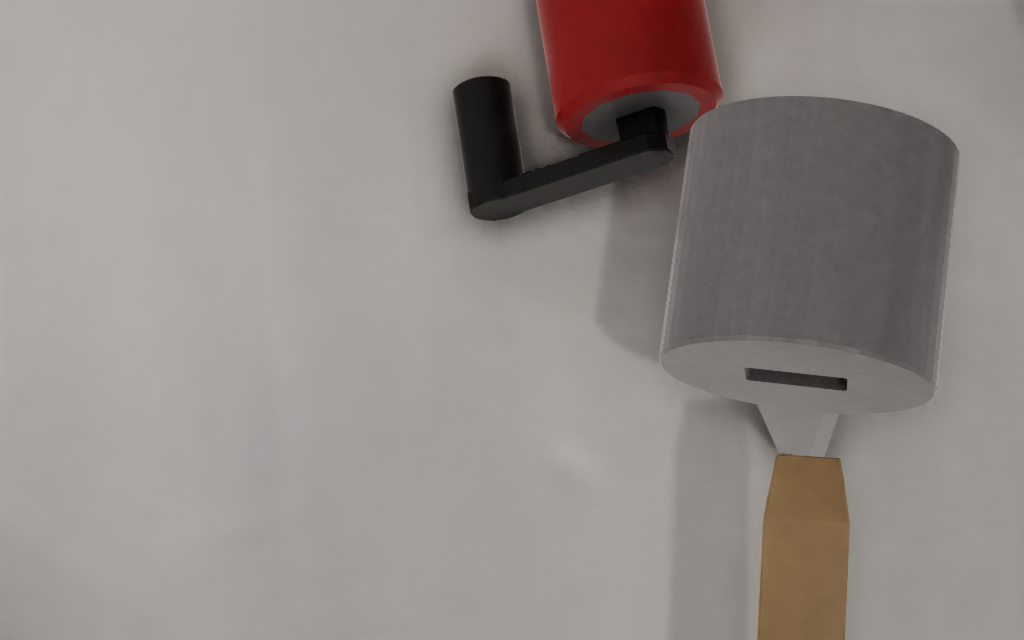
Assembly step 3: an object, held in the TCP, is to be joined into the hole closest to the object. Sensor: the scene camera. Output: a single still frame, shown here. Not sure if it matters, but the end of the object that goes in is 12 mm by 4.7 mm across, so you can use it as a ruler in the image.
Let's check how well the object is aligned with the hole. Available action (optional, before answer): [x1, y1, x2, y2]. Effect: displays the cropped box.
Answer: [630, 230, 1020, 620]
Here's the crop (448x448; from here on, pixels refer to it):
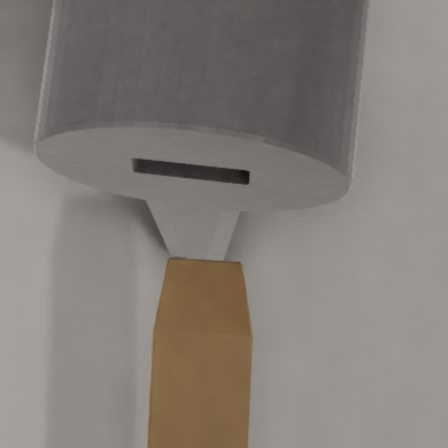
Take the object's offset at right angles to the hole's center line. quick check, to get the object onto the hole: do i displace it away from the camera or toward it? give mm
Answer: away from the camera, 4.7 mm
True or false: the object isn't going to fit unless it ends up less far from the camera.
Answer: False
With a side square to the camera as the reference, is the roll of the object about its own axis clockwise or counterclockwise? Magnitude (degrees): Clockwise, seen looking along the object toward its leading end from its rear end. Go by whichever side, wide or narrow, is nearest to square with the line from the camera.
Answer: Clockwise, 5 degrees
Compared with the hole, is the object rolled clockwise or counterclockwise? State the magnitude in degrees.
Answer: Clockwise, 6 degrees
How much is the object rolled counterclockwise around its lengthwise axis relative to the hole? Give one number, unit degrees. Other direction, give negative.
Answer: -6
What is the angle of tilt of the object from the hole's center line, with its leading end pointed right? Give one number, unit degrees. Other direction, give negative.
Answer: -4
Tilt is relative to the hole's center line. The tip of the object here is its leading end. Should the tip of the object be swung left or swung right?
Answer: It should be swung right.
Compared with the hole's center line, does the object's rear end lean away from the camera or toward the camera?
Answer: Away
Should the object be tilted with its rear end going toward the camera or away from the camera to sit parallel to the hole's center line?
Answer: Toward
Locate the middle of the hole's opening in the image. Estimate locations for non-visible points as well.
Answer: [190, 171]
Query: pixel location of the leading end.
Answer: [204, 259]
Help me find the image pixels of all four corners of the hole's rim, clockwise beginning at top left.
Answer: [131, 157], [249, 170], [249, 185], [133, 172]
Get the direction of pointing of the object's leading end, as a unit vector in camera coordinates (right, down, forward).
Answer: [0.07, -0.99, 0.13]
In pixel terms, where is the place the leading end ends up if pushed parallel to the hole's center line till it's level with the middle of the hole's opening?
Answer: [215, 165]
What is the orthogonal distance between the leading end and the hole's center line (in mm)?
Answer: 5.6 mm
